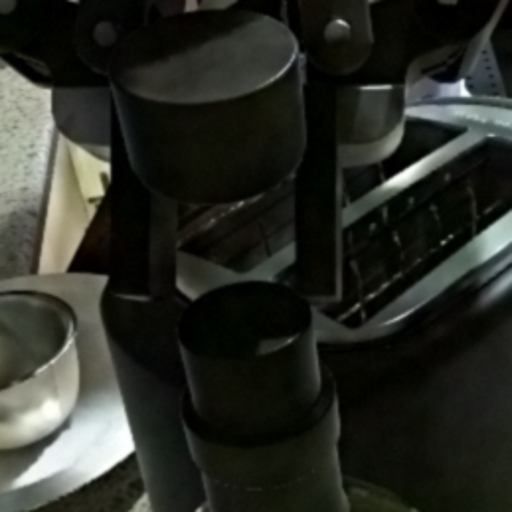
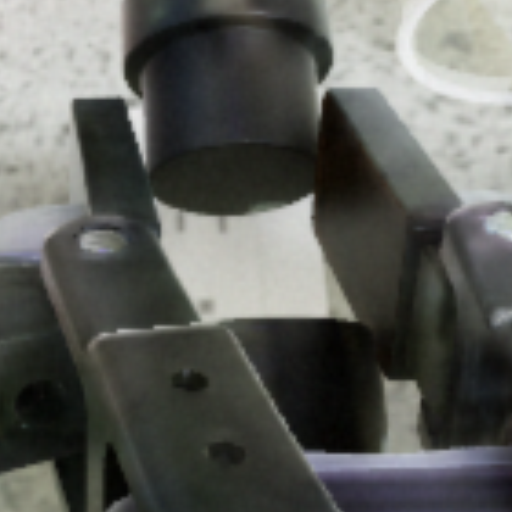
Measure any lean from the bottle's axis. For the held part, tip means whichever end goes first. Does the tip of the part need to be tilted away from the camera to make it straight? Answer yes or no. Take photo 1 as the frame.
no

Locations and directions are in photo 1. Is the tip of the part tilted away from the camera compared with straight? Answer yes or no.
yes

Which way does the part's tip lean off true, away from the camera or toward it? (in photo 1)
Away

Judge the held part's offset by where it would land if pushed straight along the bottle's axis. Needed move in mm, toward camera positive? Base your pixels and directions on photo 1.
12.0 mm

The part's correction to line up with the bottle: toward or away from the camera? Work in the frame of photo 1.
Toward
